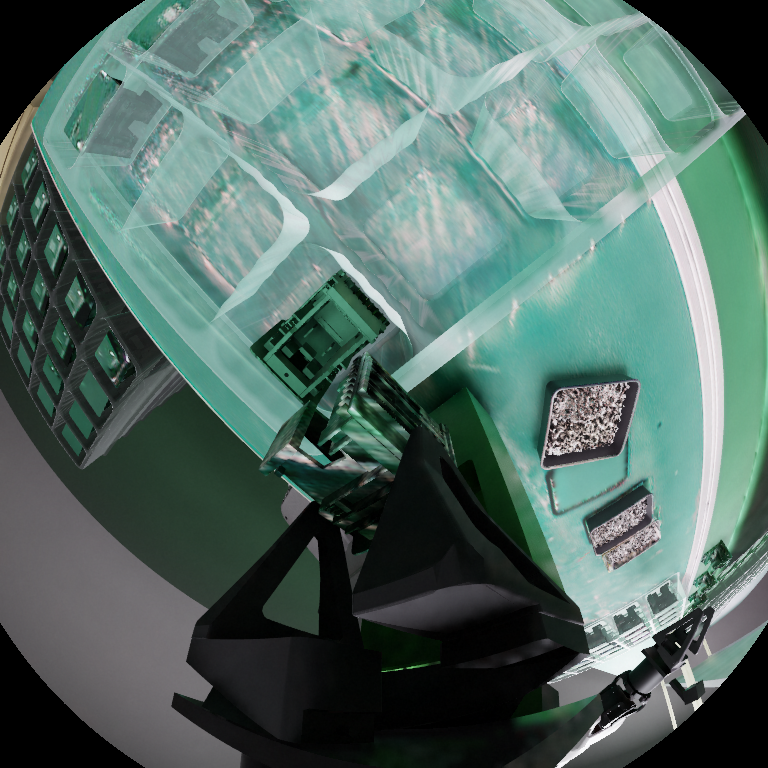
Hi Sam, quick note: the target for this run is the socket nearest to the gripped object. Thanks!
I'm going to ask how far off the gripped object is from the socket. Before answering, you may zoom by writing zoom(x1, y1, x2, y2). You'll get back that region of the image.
zoom(260, 360, 570, 670)
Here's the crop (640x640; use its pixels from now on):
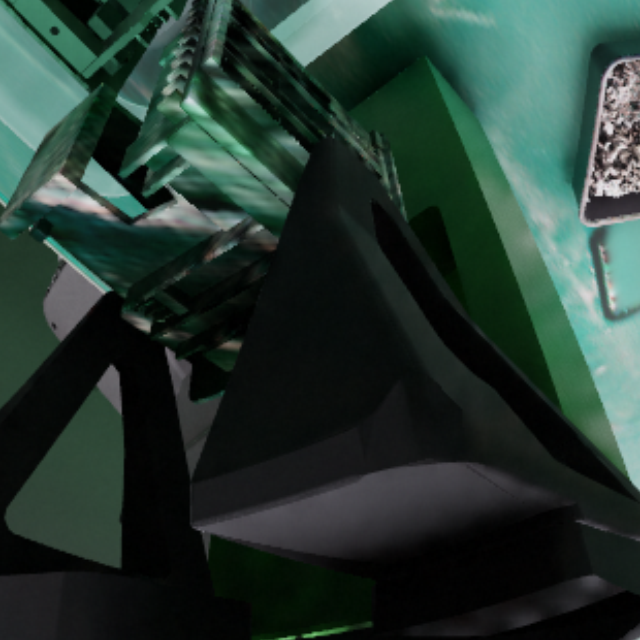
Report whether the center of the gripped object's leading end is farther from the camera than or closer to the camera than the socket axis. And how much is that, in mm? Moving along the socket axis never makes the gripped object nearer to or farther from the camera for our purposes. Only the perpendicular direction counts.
Farther, 0.6 mm
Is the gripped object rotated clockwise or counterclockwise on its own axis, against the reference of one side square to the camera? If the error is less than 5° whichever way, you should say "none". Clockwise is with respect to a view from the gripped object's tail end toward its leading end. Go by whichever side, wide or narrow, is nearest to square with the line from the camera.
Clockwise
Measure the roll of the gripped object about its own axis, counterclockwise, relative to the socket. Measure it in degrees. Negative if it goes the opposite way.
-1
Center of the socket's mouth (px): (350, 342)
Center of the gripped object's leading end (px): (295, 272)
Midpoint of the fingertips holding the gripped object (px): (225, 243)
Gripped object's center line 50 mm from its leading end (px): (128, 131)
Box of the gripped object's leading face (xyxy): [190, 132, 426, 418]
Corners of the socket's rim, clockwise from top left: (259, 311), (437, 201), (488, 382), (248, 486)
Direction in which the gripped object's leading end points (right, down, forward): [0.67, 0.68, 0.31]
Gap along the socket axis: 25.0 mm
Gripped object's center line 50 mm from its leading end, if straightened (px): (128, 127)
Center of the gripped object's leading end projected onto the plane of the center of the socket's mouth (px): (362, 325)
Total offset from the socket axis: 5.1 mm
